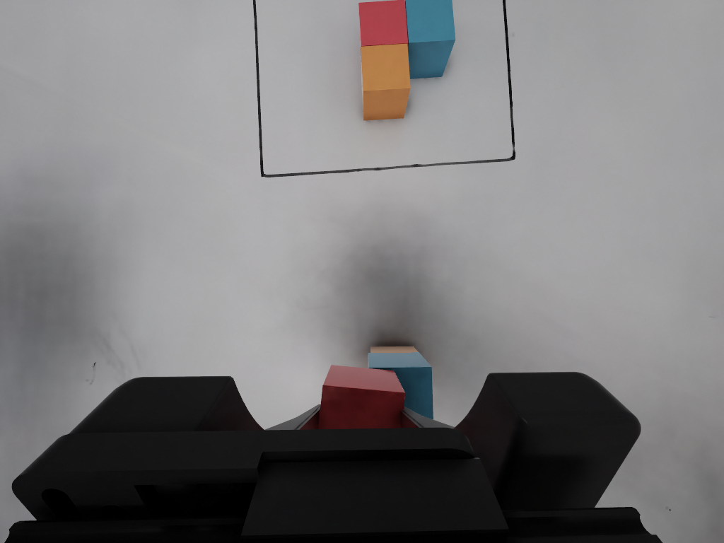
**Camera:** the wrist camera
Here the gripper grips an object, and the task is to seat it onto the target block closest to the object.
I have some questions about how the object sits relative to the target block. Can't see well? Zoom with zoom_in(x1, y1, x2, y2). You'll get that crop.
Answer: zoom_in(240, 293, 490, 543)
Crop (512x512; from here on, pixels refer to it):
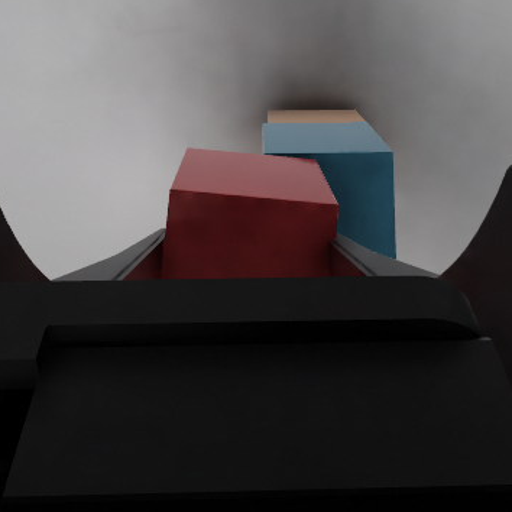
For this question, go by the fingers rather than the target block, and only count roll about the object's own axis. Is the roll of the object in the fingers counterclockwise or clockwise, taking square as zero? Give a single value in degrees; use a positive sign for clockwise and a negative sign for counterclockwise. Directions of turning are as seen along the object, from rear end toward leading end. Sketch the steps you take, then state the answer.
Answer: Across its leading end, its midline runs from (179, 214) to (310, 226)
Square in the fingers, that would run from (179, 221) to (310, 220)
So it's rolled about 6° clockwise
So: 6
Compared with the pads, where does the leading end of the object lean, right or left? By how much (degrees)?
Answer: 0 degrees
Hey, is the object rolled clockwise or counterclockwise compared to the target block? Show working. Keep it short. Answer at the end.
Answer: Across its leading end, its midline runs from (179, 214) to (310, 226)
Matched to the target block, that would run from (179, 222) to (310, 219)
So it's rolled about 6° clockwise
So: clockwise
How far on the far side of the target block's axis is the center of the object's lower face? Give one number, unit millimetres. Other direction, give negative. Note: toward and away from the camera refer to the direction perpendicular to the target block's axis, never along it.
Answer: -3.5
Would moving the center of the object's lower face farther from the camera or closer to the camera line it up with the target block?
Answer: farther
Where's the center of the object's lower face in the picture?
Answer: (245, 220)
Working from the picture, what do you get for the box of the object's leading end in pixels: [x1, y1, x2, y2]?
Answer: [172, 147, 315, 296]
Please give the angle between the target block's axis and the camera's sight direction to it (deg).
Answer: 23
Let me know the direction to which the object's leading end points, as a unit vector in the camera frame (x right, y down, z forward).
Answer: [-0.02, 0.10, 0.99]
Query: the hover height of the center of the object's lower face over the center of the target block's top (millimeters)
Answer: 1.8
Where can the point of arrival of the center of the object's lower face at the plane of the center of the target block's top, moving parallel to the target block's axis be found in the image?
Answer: (245, 218)
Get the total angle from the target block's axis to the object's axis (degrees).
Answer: 3
